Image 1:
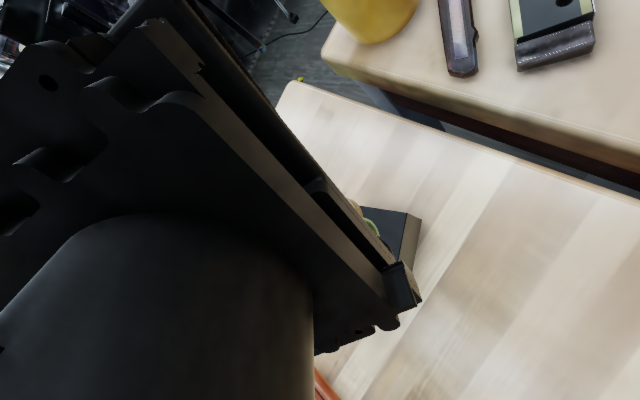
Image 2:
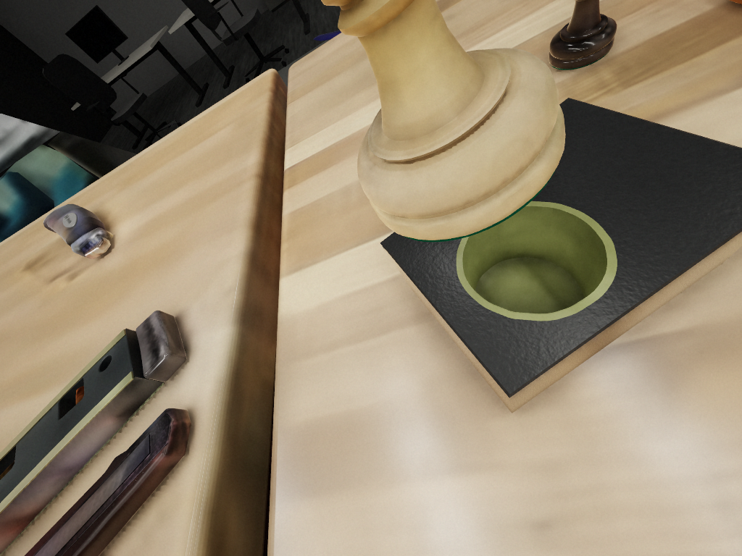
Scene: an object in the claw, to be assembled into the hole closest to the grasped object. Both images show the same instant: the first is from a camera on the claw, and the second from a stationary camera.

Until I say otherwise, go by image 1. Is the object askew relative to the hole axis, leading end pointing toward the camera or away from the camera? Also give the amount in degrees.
5 degrees away

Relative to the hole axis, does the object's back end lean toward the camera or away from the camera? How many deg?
5 degrees toward

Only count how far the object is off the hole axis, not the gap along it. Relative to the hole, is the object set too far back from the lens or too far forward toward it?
Too far forward toward the lens, 4.1 mm.

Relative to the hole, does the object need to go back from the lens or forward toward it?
Back from the lens, 4.1 mm.

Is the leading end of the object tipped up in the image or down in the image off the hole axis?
down

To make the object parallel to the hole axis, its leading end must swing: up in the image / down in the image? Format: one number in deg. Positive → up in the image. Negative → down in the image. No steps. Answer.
5
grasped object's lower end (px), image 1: (343, 219)
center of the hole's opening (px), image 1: (359, 238)
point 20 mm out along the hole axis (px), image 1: (346, 236)
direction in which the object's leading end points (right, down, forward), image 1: [0.48, 0.27, 0.83]
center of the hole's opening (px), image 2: (527, 254)
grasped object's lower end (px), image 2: (456, 169)
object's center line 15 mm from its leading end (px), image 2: (421, 84)
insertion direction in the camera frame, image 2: [0.41, 0.46, 0.79]
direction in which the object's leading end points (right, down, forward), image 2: [0.52, 0.46, 0.72]
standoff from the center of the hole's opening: 36.6 mm
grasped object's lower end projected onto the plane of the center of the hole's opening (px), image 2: (479, 272)
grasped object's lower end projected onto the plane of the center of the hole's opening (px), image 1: (366, 225)
